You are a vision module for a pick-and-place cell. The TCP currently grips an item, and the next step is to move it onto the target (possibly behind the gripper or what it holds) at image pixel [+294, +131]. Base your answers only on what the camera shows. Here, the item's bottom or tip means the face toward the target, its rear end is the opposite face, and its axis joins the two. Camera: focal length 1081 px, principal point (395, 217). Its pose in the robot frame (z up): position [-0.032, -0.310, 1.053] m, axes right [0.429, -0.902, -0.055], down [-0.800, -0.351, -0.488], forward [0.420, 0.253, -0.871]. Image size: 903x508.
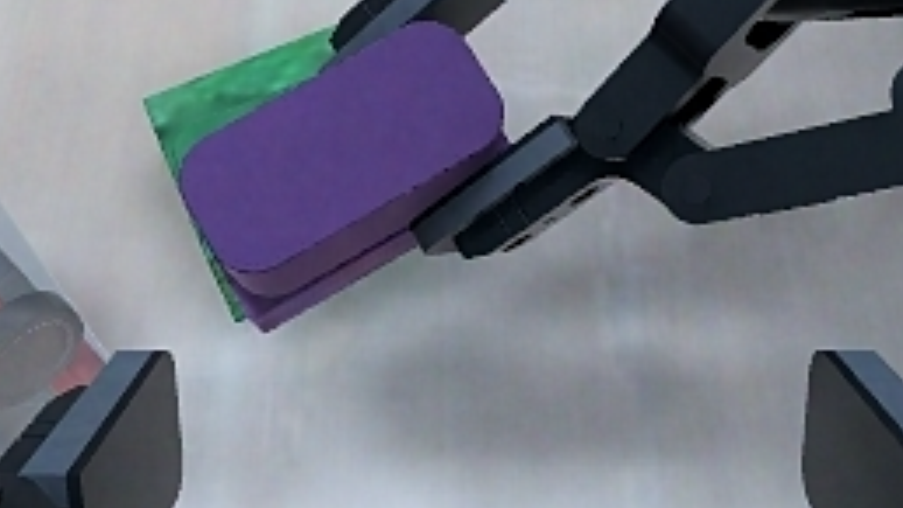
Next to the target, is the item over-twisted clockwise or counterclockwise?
counterclockwise
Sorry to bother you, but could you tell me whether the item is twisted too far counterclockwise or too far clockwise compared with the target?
Counterclockwise
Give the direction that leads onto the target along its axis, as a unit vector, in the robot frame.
[0.00, 0.00, -1.00]
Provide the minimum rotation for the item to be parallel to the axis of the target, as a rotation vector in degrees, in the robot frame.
[-7, 13, 0]
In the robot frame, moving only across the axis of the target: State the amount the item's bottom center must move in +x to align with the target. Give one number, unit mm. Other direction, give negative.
18.3
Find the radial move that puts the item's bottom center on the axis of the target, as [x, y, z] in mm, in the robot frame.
[18.3, 27.5, 0.0]
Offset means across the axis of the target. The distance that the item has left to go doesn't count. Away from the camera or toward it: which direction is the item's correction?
Away from the camera.
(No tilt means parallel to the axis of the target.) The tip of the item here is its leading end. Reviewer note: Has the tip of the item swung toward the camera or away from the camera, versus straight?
The tip has swung 14° away from the camera.
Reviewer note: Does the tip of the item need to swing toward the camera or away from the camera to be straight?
The tip needs to swing 14° toward the camera.
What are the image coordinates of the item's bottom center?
(357, 201)
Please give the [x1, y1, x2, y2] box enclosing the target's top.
[172, 58, 414, 210]
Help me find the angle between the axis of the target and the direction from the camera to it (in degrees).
35°
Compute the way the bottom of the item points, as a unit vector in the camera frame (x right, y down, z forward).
[0.04, 0.26, 0.97]
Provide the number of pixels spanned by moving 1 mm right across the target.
4.2
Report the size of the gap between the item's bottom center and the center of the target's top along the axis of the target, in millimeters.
14.1 mm
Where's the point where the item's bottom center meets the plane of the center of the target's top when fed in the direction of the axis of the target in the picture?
(363, 232)
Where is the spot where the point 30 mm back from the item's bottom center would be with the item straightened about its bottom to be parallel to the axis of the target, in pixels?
(344, 123)
